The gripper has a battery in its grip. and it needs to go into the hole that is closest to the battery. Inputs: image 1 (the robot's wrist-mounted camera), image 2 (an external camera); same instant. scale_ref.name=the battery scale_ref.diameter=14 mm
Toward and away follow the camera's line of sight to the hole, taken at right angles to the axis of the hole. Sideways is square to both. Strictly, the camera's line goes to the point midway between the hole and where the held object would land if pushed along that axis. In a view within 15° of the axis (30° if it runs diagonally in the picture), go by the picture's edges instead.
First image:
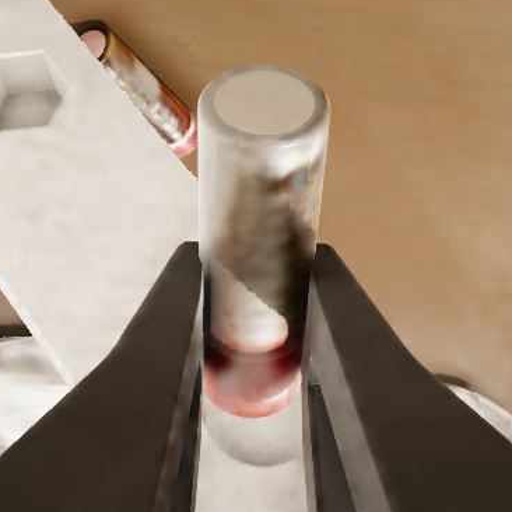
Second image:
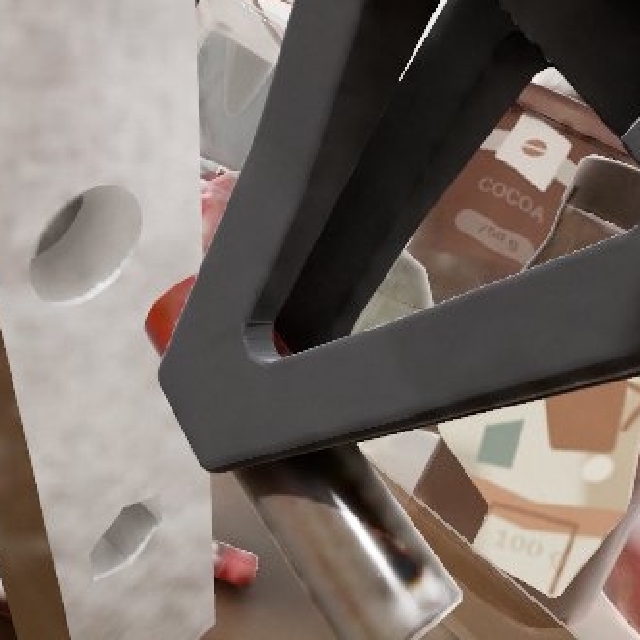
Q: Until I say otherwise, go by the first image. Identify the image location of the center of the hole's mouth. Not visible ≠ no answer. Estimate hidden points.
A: [262, 405]
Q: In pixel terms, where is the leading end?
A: [250, 382]
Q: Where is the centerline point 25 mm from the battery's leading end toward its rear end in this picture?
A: [256, 262]
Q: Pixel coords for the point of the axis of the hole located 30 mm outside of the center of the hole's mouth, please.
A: [266, 342]
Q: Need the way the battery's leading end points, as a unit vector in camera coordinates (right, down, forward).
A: [-0.02, 0.69, 0.72]
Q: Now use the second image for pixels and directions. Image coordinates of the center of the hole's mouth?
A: [88, 246]
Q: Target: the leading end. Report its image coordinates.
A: [185, 295]
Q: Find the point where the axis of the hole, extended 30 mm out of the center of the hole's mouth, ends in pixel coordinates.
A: [241, 355]
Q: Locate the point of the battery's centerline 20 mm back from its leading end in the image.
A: [265, 415]
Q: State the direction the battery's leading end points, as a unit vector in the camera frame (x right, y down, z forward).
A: [-0.58, -0.68, 0.45]
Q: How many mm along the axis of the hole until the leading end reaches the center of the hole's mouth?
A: 17 mm
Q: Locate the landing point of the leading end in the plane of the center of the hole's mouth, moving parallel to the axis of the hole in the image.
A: [103, 238]
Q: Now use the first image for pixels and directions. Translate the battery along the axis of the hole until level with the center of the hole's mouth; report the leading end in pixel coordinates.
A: [249, 415]
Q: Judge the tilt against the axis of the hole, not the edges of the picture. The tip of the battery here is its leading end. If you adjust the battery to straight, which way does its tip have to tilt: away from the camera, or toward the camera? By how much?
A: Away from the camera, 19 degrees
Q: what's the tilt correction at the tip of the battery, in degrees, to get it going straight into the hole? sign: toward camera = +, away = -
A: -19°
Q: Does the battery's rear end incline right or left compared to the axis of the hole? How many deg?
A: 1° right
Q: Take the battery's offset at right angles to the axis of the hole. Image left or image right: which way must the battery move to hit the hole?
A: Image right
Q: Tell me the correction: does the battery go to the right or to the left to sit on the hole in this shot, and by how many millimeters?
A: To the right, 2 millimeters
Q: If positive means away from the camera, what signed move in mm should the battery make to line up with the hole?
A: +2 mm
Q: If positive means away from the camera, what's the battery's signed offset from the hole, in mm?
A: -2 mm
